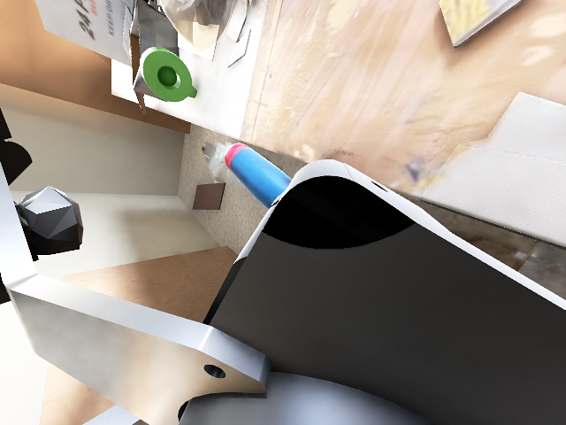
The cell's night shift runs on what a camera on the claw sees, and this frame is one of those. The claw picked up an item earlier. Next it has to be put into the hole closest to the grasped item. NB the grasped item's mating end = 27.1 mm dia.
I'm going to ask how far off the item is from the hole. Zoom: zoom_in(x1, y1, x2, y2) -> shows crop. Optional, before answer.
zoom_in(100, 10, 330, 240)
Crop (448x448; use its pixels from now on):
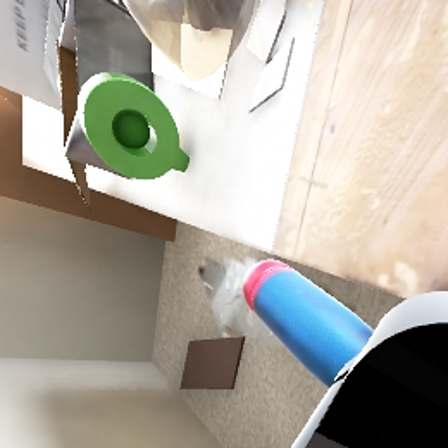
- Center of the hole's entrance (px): (135, 133)
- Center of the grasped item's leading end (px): (261, 280)
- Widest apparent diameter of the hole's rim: 52 px
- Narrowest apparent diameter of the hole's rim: 39 px
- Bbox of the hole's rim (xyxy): [112, 109, 156, 156]
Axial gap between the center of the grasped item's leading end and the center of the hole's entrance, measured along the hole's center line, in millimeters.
Can't tell exactly from this far: roughly 218 to 260 mm. A closer look would settle it.
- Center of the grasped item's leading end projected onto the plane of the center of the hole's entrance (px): (129, 130)
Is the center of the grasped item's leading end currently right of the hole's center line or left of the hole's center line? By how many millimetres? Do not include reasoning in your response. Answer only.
Left, 3.5 mm
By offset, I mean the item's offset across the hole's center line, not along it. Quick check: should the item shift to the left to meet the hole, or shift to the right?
It should shift to the right.
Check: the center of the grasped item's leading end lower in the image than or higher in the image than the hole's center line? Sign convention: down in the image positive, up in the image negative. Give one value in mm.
-2.6
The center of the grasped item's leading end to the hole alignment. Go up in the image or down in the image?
Down
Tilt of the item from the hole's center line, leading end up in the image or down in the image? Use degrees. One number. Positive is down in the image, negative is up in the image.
-4
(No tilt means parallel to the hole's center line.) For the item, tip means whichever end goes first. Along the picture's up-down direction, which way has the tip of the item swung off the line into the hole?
Upward
